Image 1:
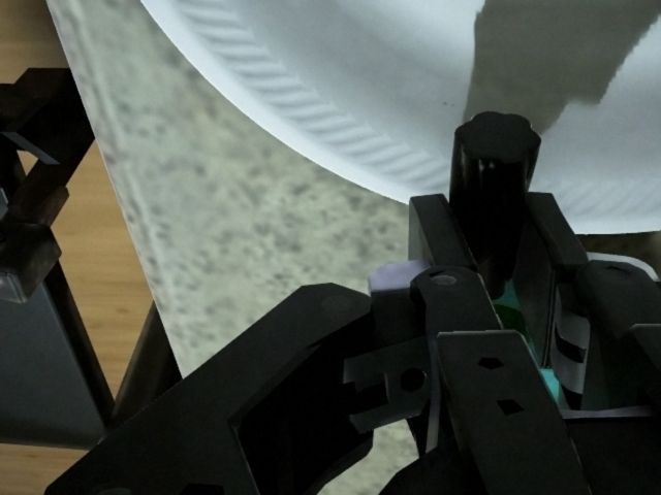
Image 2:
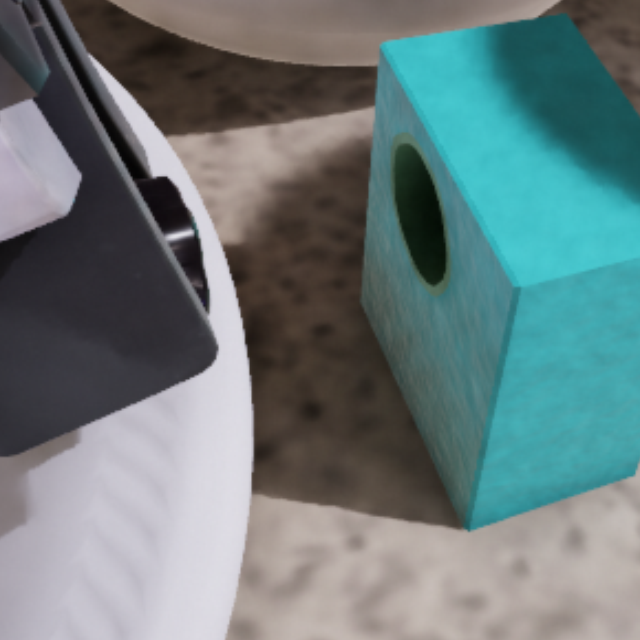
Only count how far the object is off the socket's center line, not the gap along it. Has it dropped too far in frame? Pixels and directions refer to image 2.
No
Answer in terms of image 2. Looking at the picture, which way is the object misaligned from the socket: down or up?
Up
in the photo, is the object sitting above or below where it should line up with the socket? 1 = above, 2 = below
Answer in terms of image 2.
1
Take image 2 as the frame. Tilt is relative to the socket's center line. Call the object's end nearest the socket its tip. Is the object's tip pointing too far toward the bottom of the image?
Yes
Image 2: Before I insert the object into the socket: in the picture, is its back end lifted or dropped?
Lifted
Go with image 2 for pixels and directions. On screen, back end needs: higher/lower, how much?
Lower, 3°
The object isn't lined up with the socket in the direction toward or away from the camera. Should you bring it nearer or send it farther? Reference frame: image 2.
Farther
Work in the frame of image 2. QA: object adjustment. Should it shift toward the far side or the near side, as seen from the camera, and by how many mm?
Far side, 14 mm
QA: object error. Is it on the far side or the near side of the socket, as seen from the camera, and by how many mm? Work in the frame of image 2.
Near side, 14 mm
